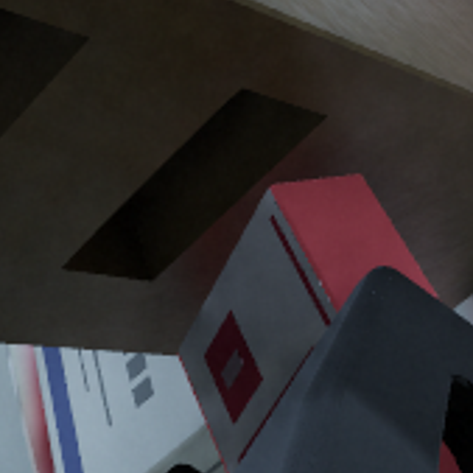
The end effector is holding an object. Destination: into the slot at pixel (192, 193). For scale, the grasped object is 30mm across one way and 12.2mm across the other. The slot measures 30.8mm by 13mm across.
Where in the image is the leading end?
(265, 265)
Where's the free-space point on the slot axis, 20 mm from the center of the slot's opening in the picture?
(249, 367)
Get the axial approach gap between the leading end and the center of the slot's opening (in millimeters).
4
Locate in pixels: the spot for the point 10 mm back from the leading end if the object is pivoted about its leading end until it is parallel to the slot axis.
(294, 345)
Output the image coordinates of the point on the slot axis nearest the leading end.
(203, 226)
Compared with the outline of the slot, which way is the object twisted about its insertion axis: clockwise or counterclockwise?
It's twisted counterclockwise.
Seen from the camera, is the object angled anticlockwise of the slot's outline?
Yes
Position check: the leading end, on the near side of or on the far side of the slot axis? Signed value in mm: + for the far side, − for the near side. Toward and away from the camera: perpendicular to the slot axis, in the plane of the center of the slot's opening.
+13
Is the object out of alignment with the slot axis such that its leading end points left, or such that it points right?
Left
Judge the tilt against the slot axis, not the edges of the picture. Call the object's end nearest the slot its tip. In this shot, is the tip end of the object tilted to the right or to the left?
It's tilted to the left.
